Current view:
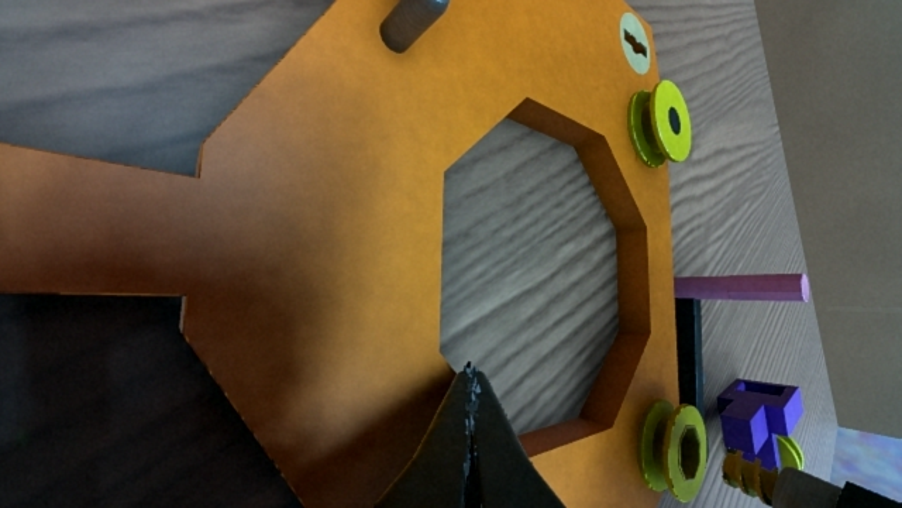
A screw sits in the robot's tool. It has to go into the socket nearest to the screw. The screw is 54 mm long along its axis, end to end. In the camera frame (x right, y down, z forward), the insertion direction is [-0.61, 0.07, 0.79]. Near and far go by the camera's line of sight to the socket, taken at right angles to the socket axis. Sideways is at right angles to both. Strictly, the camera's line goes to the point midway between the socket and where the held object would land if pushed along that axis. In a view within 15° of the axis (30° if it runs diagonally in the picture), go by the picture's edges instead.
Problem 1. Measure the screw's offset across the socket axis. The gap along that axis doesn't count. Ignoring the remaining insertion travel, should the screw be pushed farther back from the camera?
Yes.
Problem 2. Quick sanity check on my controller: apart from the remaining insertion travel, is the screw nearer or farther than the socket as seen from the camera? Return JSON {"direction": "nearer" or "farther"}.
{"direction": "nearer"}
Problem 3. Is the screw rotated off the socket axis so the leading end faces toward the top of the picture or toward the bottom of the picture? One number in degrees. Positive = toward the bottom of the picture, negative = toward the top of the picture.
-10
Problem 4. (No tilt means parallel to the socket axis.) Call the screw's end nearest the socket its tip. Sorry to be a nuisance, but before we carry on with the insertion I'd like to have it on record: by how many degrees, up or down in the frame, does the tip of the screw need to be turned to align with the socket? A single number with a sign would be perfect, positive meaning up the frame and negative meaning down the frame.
-10°
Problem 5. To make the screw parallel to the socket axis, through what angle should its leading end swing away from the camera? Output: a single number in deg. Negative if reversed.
-1
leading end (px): [726, 464]
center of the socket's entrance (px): [690, 452]
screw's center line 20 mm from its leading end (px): [804, 501]
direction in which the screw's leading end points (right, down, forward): [-0.54, -0.08, 0.84]
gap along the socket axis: 13 mm
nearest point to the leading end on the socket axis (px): [731, 465]
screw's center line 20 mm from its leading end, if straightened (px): [806, 488]
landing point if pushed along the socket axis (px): [686, 451]
